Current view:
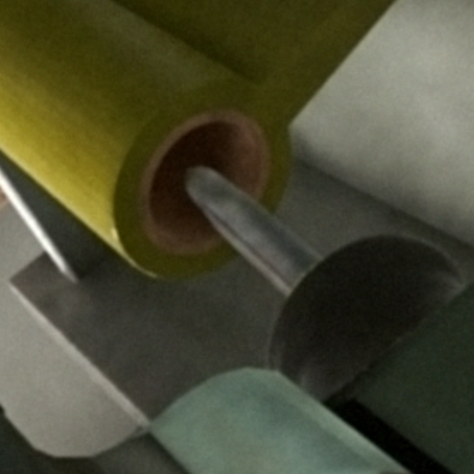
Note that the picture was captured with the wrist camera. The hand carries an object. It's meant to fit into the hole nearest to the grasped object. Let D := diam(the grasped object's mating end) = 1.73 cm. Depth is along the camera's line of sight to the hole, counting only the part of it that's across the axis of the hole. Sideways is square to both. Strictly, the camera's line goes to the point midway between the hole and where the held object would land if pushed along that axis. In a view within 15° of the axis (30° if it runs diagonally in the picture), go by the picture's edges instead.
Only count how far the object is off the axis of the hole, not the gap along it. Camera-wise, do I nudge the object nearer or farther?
farther

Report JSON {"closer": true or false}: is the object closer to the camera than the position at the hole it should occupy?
{"closer": true}

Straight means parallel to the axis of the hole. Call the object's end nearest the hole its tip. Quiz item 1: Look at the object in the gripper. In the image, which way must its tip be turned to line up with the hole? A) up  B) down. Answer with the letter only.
B

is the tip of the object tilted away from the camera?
yes

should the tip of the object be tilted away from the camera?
no
